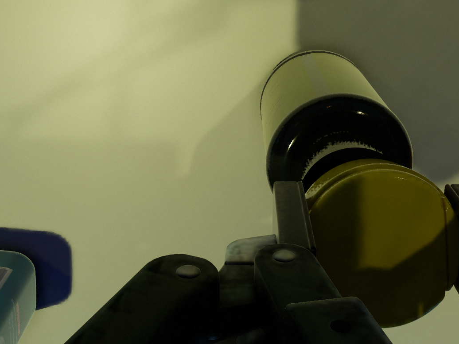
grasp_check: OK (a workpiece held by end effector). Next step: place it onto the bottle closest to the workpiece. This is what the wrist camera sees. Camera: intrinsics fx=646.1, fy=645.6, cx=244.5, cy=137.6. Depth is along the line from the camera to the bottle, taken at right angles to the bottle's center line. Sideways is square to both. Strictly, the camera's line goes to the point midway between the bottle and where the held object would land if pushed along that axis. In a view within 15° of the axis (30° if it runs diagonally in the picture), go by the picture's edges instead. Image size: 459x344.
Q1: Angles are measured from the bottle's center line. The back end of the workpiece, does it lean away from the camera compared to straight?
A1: No
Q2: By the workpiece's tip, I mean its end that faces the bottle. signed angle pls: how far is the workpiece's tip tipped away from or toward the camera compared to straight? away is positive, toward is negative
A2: +10.9°
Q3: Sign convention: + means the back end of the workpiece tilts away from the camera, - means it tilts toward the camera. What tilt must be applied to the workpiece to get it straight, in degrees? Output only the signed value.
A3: +10.9
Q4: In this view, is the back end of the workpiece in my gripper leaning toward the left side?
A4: No
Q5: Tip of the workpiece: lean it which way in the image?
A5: Right
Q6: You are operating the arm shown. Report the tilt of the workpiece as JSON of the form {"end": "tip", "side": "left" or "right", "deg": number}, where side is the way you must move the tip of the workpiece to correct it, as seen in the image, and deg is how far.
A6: {"end": "tip", "side": "right", "deg": 5.3}
